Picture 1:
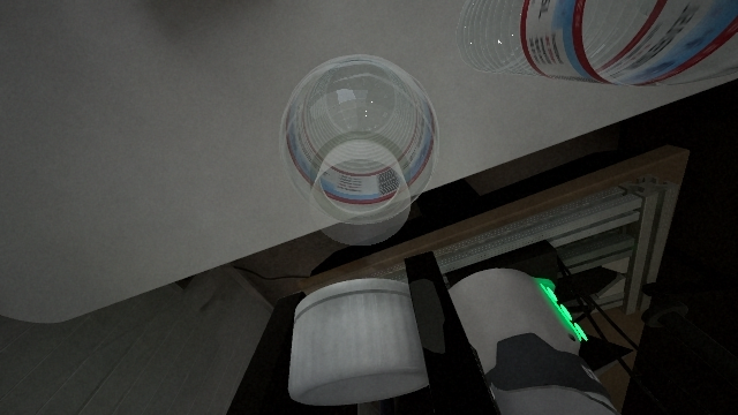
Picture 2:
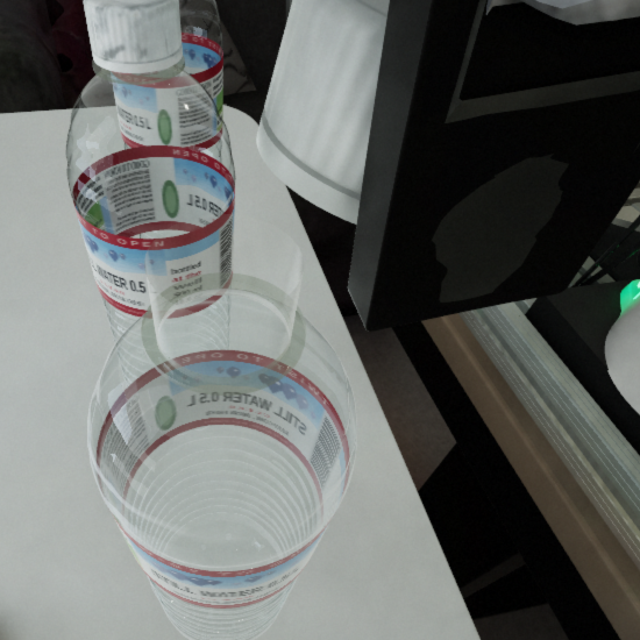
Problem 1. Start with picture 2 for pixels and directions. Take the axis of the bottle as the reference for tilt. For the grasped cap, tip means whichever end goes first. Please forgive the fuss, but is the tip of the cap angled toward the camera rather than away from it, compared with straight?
Yes
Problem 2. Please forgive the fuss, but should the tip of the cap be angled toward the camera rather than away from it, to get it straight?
No
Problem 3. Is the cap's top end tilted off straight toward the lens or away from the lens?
Away from the lens, 4 degrees.
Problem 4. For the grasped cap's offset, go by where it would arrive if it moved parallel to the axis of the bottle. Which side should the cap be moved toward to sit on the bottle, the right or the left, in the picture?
left
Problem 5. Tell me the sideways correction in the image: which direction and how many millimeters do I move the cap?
Left, 17.8 mm
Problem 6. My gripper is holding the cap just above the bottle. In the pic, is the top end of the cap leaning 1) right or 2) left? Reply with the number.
1
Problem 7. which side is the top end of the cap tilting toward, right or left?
right
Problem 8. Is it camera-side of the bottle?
Yes.
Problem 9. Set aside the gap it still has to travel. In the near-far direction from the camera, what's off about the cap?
It's too near the camera.
